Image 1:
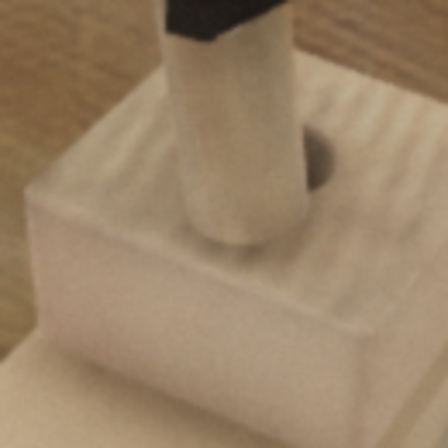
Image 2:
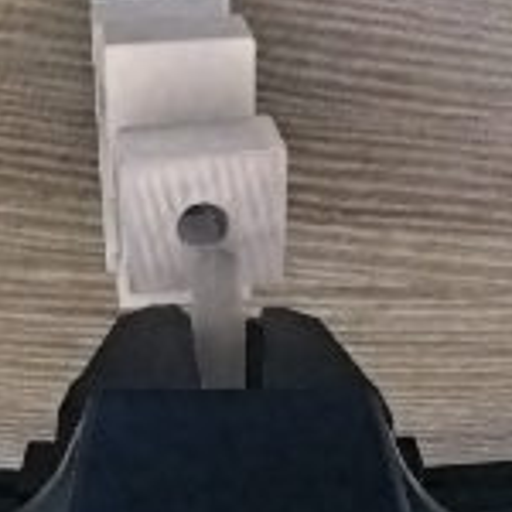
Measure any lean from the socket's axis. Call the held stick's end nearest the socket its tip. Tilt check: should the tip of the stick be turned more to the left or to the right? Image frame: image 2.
left
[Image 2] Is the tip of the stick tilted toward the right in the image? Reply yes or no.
yes
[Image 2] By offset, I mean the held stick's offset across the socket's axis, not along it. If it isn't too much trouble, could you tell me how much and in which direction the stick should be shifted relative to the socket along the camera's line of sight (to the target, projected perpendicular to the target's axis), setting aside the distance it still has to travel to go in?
9 mm toward the camera
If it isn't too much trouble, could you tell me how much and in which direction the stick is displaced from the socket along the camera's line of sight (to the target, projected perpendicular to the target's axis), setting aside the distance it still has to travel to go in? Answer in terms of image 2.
9 mm away from the camera
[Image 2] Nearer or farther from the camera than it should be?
farther
